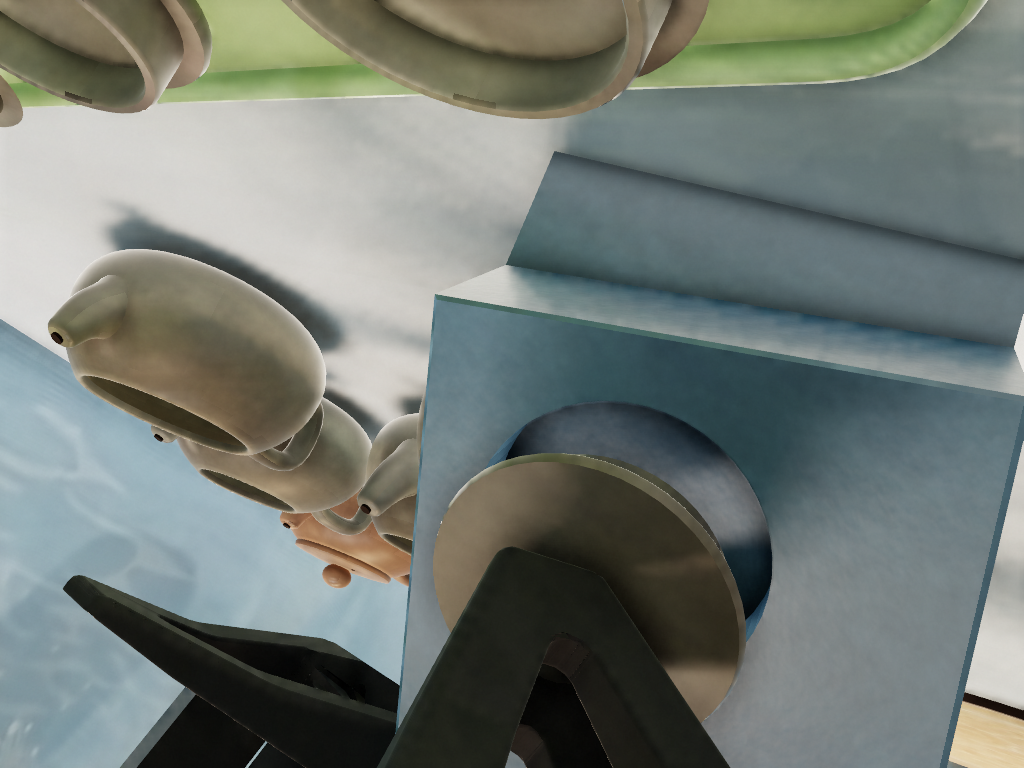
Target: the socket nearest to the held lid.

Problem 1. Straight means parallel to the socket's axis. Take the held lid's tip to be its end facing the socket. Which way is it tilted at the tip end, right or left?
right
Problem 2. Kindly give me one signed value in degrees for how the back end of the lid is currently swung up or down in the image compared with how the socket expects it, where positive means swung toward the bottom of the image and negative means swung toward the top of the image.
+11°
